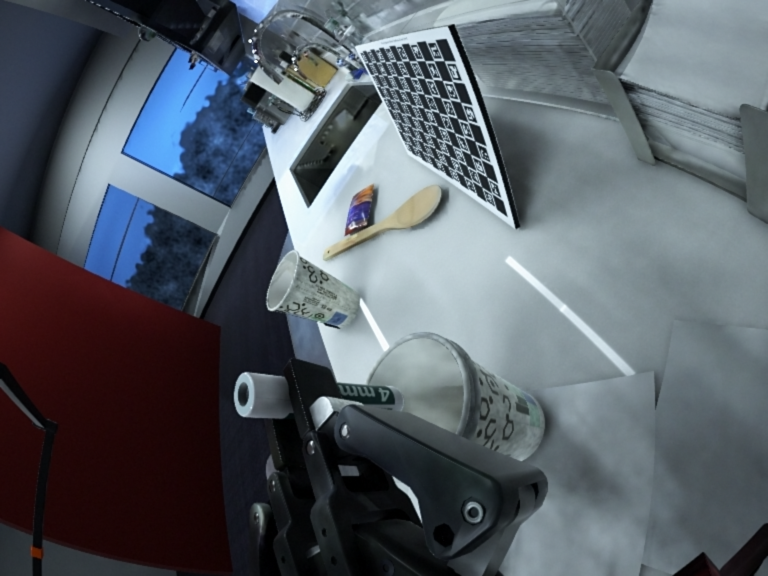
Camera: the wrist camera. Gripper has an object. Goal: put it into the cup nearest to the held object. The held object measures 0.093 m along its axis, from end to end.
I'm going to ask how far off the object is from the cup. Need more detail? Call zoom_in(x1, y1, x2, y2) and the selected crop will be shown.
zoom_in(280, 270, 540, 530)
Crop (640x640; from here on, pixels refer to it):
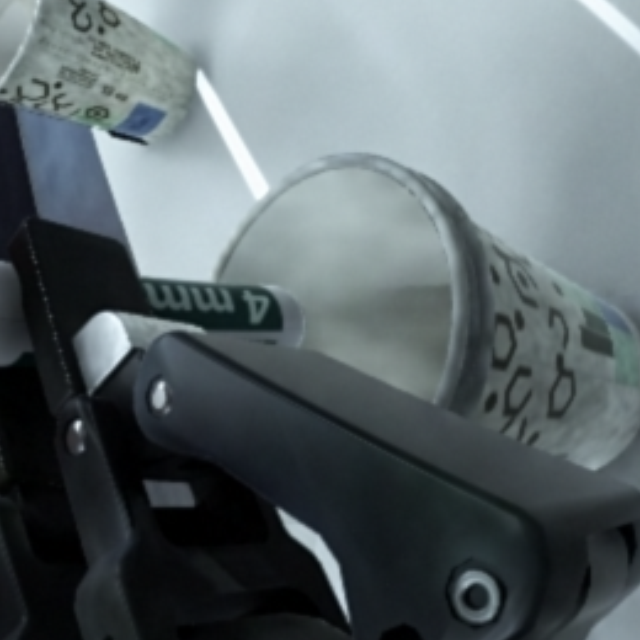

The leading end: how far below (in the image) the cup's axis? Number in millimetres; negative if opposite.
-0.4

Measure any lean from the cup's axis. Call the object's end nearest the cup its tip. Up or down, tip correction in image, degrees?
Down 8°

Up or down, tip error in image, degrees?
Up 8°

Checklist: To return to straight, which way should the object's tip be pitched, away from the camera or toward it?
The tip should be pitched 11° toward the camera.

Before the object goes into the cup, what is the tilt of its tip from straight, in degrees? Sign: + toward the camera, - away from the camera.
-11°
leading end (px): (280, 324)
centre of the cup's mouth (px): (306, 332)
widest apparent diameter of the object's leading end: 68 px
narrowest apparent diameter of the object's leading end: 53 px
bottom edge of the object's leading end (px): (275, 358)
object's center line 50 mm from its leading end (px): (112, 320)
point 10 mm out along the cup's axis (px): (275, 325)
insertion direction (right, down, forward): [0.75, 0.37, 0.55]
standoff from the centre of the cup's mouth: 7.6 mm
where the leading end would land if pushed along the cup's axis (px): (304, 330)
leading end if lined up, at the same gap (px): (282, 326)
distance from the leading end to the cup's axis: 0.9 mm
